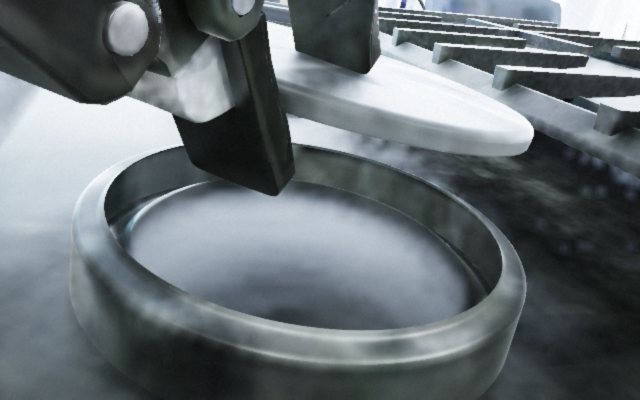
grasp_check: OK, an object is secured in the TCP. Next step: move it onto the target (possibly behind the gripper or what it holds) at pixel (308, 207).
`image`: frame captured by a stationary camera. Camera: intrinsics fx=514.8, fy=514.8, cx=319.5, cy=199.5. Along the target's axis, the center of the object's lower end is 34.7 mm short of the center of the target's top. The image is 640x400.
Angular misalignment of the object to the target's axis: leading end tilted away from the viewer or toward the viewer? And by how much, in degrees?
Toward, 2 deg

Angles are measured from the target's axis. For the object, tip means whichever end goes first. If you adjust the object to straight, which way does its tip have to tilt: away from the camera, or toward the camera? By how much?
Away from the camera, 2 degrees

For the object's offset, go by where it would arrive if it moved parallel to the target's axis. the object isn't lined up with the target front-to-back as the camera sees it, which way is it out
back, away from the camera

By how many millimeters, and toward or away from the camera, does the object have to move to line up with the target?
11.4 mm toward the camera.

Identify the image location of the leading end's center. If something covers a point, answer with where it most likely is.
[328, 79]

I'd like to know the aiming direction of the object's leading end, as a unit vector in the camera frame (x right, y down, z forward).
[-0.27, 0.89, 0.37]

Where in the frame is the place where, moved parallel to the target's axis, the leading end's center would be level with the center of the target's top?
[308, 192]

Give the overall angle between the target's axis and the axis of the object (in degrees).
6 deg
